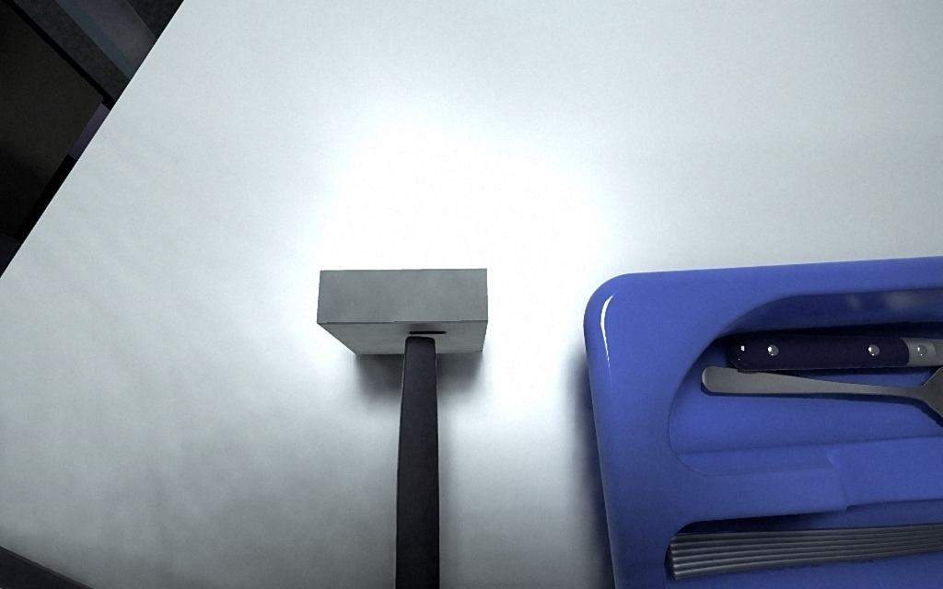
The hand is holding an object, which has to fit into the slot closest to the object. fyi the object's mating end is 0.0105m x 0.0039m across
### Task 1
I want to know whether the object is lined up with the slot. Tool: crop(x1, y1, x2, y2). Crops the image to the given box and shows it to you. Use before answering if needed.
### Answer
crop(370, 300, 510, 440)
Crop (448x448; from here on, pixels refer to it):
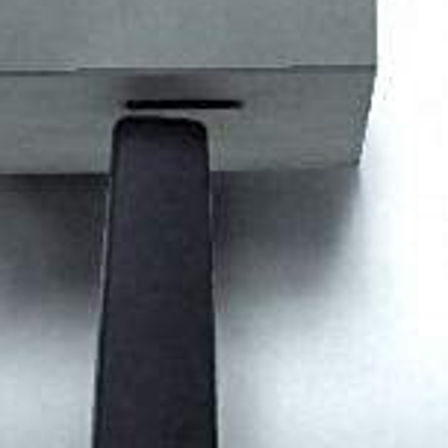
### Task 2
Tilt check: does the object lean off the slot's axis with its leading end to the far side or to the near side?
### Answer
far side
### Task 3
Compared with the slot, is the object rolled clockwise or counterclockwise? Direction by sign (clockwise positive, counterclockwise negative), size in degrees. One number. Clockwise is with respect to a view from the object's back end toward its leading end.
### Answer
16
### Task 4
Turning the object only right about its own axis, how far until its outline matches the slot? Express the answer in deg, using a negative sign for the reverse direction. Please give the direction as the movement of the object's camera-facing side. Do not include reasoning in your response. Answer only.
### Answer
-16
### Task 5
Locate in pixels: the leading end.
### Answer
(160, 117)
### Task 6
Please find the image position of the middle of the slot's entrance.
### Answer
(182, 104)
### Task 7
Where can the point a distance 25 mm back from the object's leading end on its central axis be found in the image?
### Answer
(156, 362)
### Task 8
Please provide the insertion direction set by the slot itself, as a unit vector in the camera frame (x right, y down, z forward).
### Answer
[-0.02, -0.96, 0.28]
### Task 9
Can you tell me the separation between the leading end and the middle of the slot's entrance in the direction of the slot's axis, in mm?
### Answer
1 mm
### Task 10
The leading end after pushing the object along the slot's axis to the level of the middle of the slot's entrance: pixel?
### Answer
(161, 104)
